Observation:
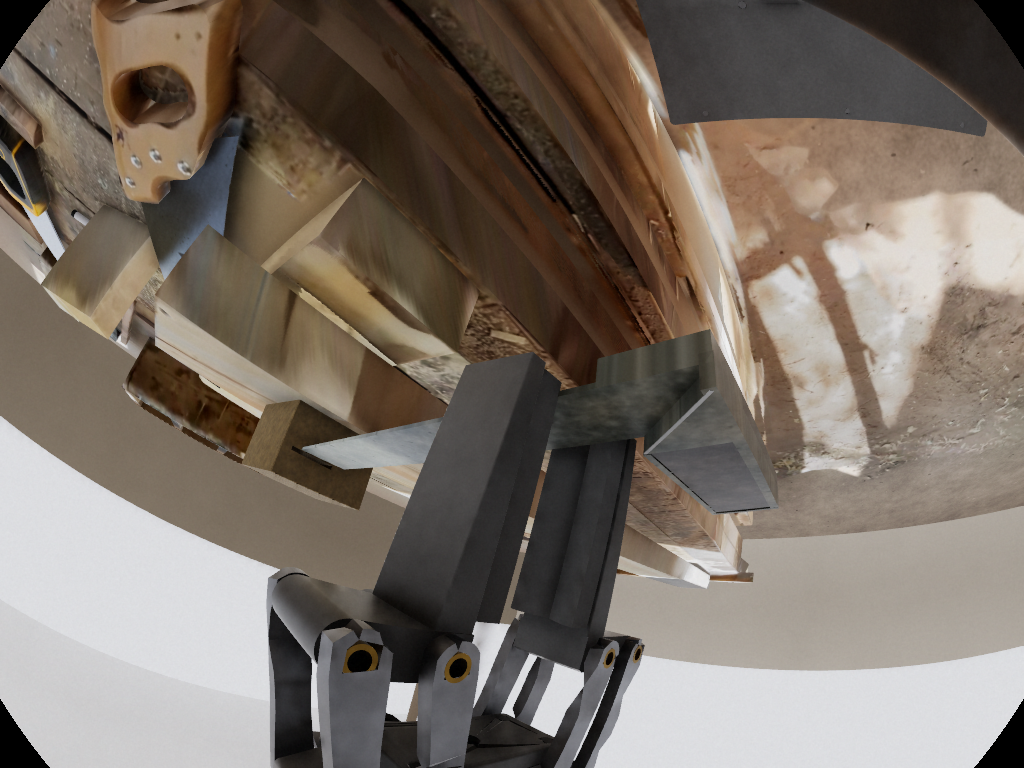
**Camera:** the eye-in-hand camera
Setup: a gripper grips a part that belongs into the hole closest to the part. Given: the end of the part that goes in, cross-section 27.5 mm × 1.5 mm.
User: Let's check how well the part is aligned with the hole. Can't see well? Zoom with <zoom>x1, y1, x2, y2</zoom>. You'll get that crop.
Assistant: <zoom>260, 400, 450, 590</zoom>
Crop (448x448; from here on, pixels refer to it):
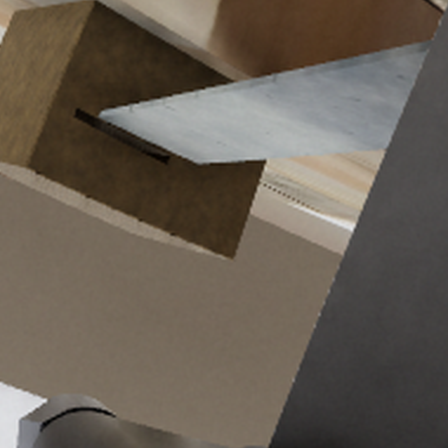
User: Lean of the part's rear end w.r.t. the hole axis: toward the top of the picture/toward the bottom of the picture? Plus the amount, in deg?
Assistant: 5° up
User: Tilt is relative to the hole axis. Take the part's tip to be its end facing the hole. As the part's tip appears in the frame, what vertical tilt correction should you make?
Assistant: Tip tilted up
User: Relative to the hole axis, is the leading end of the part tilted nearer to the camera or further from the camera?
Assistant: further
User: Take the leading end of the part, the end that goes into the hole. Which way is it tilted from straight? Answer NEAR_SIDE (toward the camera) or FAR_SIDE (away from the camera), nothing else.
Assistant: FAR_SIDE
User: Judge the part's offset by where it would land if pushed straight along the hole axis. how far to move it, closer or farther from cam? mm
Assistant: closer, 1.7 mm
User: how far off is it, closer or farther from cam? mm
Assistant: farther, 1.7 mm
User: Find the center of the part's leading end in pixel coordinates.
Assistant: (150, 138)
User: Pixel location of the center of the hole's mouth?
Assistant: (123, 137)
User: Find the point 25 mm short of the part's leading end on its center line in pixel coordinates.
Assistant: (194, 132)
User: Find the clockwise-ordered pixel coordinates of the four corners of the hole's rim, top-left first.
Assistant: (77, 107), (170, 155), (167, 164), (73, 116)
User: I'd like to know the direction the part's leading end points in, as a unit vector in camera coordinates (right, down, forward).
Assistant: [-0.75, 0.20, 0.64]
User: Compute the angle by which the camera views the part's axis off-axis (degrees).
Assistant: 23
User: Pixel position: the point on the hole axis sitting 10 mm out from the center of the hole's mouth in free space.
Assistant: (142, 139)
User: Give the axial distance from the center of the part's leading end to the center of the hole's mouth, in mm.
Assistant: 10.8
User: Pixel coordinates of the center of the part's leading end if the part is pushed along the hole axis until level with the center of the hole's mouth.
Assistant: (129, 136)
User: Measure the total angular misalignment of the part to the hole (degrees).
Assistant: 8
